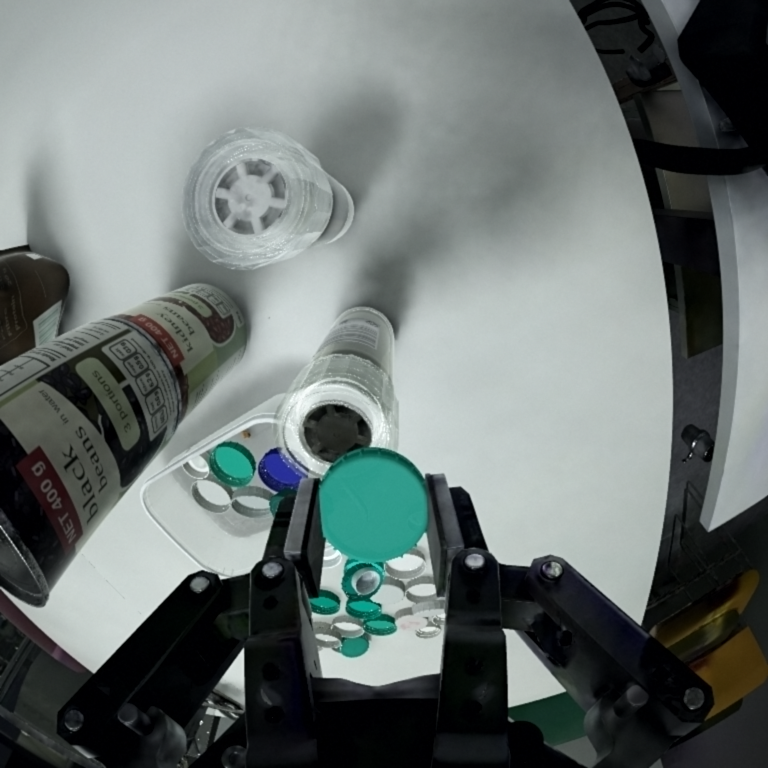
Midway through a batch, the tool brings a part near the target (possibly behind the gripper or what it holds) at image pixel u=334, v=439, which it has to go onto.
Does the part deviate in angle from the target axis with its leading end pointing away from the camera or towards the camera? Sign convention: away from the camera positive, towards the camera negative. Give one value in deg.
28

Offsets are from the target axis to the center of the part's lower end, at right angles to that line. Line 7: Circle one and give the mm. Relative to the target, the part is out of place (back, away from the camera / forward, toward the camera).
Back, away from the camera, 16.1 mm

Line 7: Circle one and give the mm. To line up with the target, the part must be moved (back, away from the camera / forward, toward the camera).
Forward, toward the camera, 16.1 mm
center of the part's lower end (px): [373, 503]
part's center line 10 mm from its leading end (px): [372, 510]
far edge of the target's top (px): [328, 488]
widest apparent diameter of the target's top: 129 px
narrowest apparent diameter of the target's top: 108 px
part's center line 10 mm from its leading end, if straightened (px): [371, 522]
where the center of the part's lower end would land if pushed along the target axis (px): [375, 481]
